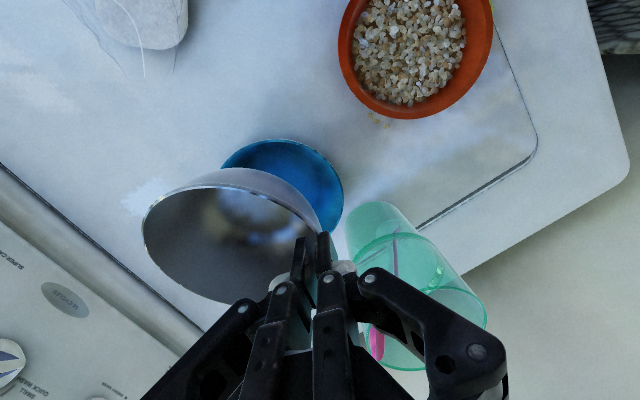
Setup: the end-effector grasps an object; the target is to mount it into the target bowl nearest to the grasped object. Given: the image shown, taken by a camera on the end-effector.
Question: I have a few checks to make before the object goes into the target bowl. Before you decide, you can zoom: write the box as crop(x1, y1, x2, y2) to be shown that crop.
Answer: crop(120, 10, 460, 350)
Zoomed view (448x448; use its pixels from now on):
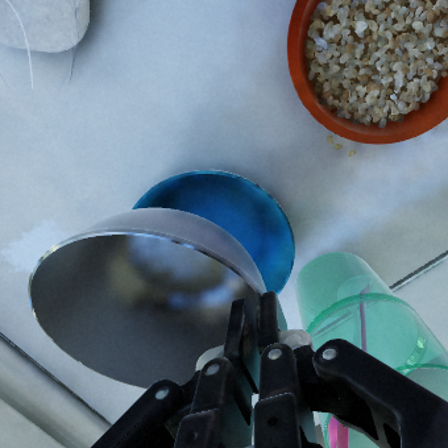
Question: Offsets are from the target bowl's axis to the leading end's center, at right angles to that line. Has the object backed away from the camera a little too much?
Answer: No
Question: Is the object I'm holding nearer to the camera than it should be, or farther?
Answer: It's nearer than it should be.
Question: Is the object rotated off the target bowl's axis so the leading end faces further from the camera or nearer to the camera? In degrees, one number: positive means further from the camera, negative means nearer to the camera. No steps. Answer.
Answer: -17.7
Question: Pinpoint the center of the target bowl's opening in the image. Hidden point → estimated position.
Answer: (210, 253)
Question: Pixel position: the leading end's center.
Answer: (179, 261)
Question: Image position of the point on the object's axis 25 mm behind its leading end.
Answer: (167, 291)
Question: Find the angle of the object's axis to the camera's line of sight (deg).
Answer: 43.2
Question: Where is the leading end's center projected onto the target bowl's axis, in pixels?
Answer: (208, 270)
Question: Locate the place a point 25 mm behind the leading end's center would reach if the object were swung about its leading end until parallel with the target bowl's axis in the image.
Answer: (173, 280)
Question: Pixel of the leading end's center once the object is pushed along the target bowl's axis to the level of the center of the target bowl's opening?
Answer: (184, 245)
